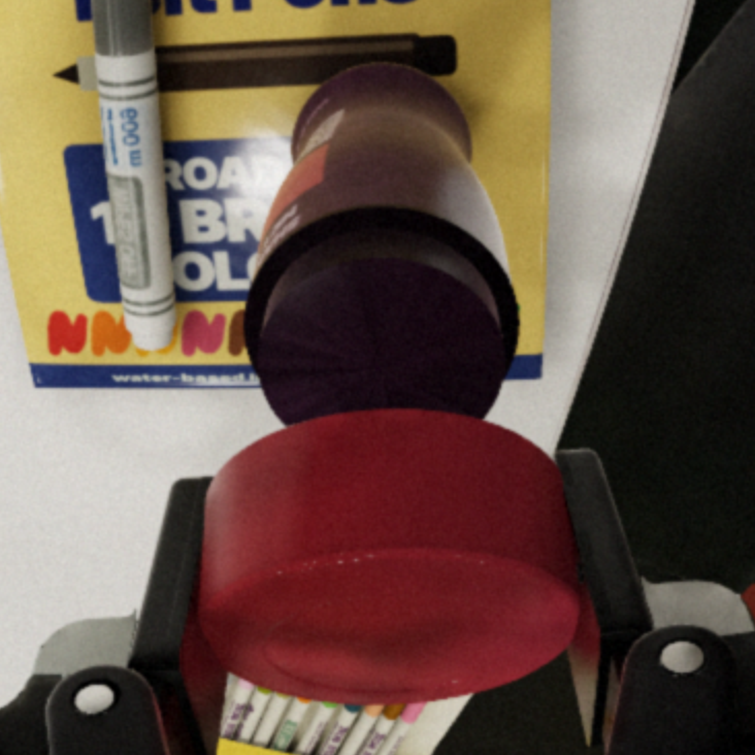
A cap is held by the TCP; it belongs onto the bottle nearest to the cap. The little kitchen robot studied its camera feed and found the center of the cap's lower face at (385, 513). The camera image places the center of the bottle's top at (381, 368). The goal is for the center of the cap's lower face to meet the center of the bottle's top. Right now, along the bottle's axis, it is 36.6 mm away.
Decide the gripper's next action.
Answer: Swing the cap's back end 2° left and 18° to the near side, pivoting on its leading end. Shift the cap 0.8 mm left. Then guide it straight on.
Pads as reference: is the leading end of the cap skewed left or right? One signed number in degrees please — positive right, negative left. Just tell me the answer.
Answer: 1
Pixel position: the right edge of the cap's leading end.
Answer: (562, 504)
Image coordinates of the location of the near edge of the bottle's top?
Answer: (381, 256)
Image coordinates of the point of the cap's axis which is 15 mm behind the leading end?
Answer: (389, 609)
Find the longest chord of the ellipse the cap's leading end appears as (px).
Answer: 359 px
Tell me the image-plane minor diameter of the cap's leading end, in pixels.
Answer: 183 px
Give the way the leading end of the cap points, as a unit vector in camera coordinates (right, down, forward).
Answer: [0.00, -0.64, 0.77]
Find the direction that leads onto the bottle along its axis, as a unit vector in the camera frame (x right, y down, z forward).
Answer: [0.05, -0.37, 0.93]
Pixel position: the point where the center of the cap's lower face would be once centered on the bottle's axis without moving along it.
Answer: (380, 511)
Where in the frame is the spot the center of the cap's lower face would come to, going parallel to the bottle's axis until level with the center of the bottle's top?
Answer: (386, 369)
